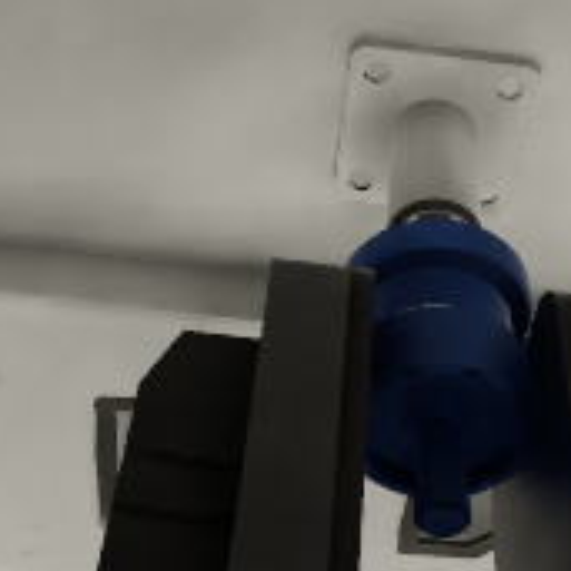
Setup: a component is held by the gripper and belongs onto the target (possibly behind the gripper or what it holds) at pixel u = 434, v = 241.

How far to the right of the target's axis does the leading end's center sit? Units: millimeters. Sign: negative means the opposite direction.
-0.1
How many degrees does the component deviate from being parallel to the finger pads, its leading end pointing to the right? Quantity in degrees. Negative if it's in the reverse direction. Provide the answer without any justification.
0
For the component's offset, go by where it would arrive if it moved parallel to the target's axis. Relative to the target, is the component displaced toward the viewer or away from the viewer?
Toward the viewer
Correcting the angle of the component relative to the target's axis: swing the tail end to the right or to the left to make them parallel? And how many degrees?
0°
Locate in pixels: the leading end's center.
(434, 291)
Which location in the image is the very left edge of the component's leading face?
(338, 292)
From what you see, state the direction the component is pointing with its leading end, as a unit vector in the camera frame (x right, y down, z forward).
[0.00, -0.72, 0.69]
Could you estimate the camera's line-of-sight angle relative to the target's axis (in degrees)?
40°
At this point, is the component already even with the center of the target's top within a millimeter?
No
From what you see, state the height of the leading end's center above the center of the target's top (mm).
14.5 mm
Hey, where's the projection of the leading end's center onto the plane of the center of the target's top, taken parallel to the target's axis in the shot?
(432, 173)
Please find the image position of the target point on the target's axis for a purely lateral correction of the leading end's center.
(436, 358)
